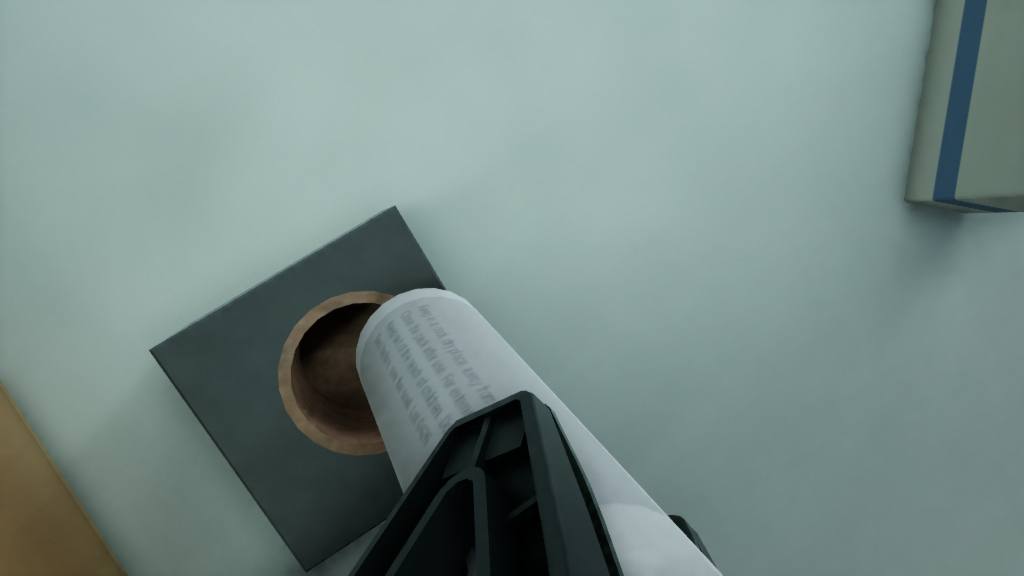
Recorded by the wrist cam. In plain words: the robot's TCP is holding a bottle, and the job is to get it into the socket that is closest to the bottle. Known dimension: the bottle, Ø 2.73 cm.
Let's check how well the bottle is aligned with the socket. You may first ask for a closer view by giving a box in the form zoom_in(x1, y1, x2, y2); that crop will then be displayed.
zoom_in(160, 140, 560, 540)
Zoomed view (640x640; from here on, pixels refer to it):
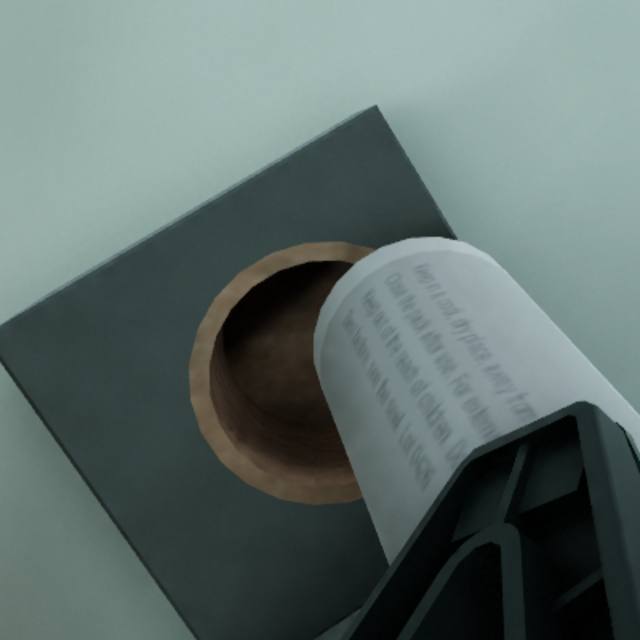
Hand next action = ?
Swing the bottle's rear end 7° left and 13° up in the image, pivoting on its leading end. Shift the bottle 11.2 mm left and 5.9 mm down in the image. Then guide it straight in.
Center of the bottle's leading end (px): [417, 332]
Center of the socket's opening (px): [328, 374]
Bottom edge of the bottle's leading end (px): [413, 427]
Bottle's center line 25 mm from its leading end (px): [469, 415]
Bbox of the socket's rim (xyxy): [209, 260, 441, 486]
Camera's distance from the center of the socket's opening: 15.9 cm
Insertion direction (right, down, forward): [-0.23, -0.08, 0.97]
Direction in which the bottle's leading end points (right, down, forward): [-0.34, -0.29, 0.90]
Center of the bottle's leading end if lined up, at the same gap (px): [329, 381]
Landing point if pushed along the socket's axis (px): [413, 326]
